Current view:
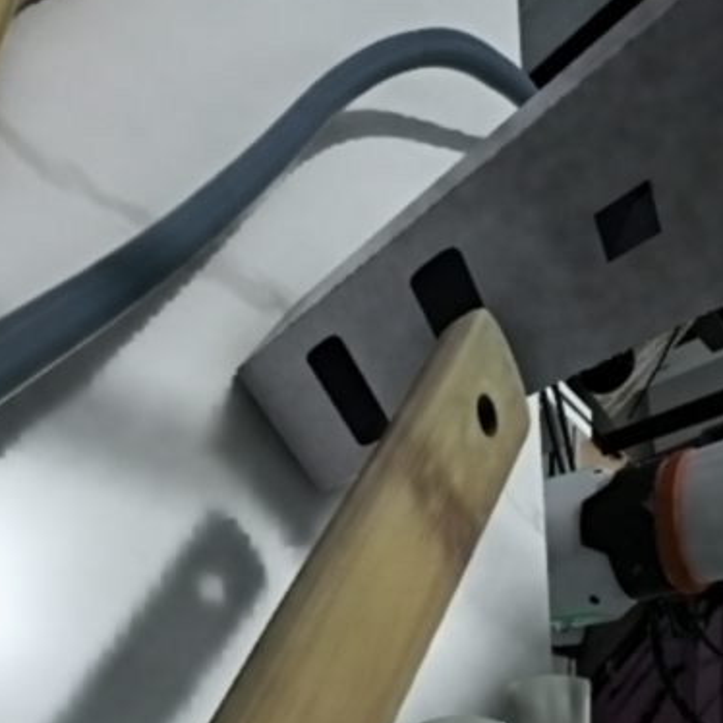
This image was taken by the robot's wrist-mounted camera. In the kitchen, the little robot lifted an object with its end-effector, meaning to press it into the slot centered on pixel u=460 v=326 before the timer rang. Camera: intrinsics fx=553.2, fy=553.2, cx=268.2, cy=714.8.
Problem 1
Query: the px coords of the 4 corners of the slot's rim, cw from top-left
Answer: x=406, y=277, x=456, y=240, x=512, y=372, x=464, y=396
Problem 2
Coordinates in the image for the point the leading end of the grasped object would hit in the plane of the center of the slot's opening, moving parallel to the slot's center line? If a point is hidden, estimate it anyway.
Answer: x=521, y=317
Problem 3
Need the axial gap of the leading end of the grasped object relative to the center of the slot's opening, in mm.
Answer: 19.2
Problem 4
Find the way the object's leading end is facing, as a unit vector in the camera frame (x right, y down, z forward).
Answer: [0.45, -0.79, 0.41]
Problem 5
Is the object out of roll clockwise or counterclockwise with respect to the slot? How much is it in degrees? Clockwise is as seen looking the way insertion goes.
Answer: 2° clockwise
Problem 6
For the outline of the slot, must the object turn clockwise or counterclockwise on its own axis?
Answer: counterclockwise
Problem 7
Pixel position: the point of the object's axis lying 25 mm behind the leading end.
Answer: x=453, y=442
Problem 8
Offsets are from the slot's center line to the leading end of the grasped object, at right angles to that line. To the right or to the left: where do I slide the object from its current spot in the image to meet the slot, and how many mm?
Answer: To the left, 10.3 mm
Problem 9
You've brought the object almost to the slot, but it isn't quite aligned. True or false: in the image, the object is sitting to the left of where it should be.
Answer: False
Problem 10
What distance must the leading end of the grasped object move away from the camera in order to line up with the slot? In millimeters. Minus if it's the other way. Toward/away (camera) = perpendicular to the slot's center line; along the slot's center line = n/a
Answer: 7.1
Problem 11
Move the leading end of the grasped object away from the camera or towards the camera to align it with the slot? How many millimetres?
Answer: 7.1 mm away
